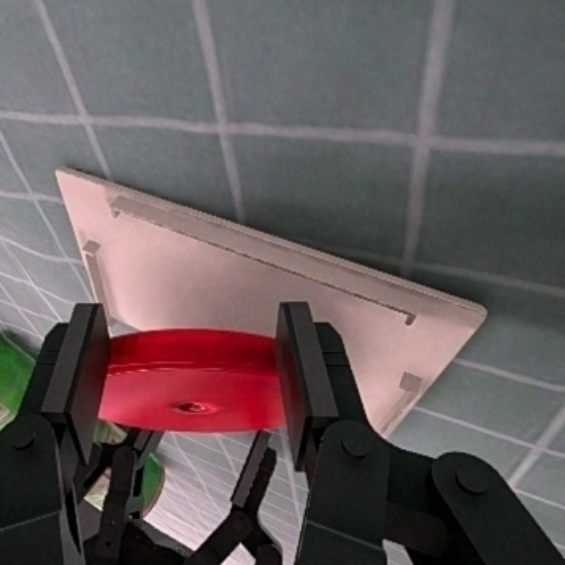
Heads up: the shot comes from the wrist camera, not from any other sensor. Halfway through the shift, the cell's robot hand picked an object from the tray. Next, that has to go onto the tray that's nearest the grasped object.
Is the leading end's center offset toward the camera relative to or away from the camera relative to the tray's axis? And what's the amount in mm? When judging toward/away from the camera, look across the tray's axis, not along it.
7.8 mm away

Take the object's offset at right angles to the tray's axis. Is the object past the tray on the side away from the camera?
Yes

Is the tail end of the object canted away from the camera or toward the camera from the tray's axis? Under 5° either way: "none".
none

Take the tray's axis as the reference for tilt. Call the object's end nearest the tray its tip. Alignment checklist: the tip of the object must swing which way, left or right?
right

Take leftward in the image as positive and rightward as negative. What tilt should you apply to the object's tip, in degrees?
-27°
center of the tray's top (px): (228, 314)
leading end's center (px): (195, 375)
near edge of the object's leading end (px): (223, 326)
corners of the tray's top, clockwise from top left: (46, 165), (497, 317), (384, 441), (100, 312)
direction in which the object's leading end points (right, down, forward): [0.04, -0.87, 0.49]
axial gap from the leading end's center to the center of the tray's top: 25.9 mm
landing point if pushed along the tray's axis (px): (224, 322)
